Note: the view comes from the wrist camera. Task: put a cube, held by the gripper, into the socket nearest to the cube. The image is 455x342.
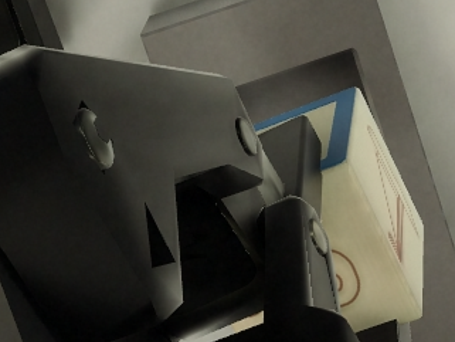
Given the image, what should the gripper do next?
Swing the cube's rear end 9° right and 13° up in the image, pivoting on its leading end. Twist it 6° clockwise, as seen from its rear end. Then guide it straight in.
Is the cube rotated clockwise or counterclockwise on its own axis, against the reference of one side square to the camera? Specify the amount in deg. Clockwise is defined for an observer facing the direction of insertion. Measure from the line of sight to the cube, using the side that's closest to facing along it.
34° counterclockwise
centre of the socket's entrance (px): [303, 148]
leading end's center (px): [316, 183]
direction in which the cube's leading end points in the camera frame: [0.10, -0.39, 0.92]
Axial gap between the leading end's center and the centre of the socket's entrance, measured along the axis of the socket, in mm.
Hard to tell when looking along the axis: roughly 19 to 44 mm. A side view would settle it.
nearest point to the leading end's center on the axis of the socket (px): [314, 180]
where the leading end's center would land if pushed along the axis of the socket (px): [305, 150]
